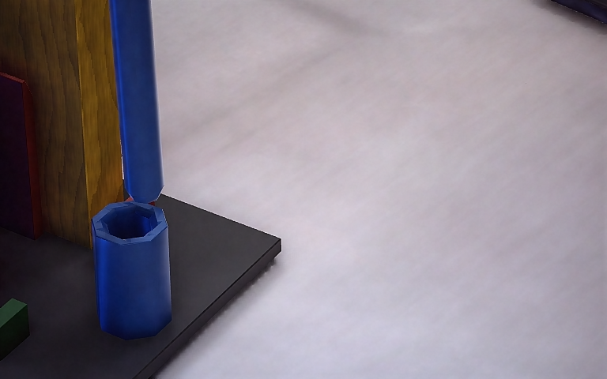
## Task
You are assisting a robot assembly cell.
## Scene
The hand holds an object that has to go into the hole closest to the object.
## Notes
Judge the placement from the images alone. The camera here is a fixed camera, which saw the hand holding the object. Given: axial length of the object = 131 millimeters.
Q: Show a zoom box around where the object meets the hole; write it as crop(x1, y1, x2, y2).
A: crop(20, 80, 220, 280)
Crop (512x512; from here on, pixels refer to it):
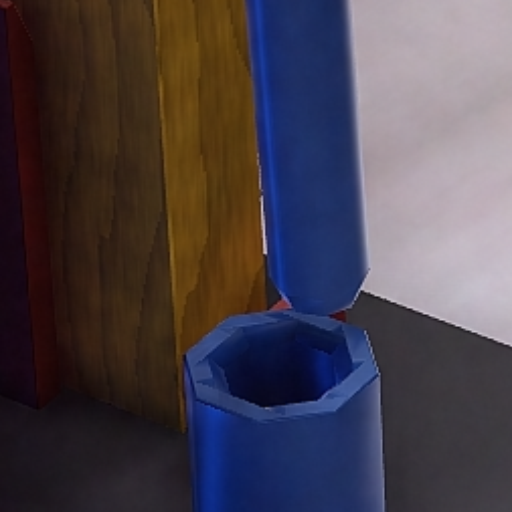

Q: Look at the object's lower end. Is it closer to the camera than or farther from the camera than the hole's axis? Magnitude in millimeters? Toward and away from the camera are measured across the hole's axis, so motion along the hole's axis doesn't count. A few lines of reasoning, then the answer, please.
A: Bottom at (321, 296), hole at (280, 363)
Gap along the axis ≈ 8.9 mm
Pushed straight in, it lands at (325, 370)
Its miss has a component of 9.9 px closer to the camera
Scale that way ≈ 6.12 px/mm
Offset = 9.9 / 6.12 = 1.6 mm
So: Closer, 1.6 mm

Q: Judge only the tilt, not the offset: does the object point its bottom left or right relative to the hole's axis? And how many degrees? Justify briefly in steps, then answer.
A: Bottom at (321, 296)
30 mm back along its center line: (300, 36)
If it were straight, that would be at (309, 35)
The difference has a component of 8.6 px left
At about 10.78 px/mm, that's 8.6 / 10.78 = 0.8 mm
Its tail end leans asin(0.8 / 30) = 2° that way, so its bottom points right
So: Right, 2 degrees
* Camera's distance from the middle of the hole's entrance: 60.8 cm
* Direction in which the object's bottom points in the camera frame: [0.03, 0.81, 0.59]
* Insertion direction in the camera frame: [0.00, 0.81, 0.58]
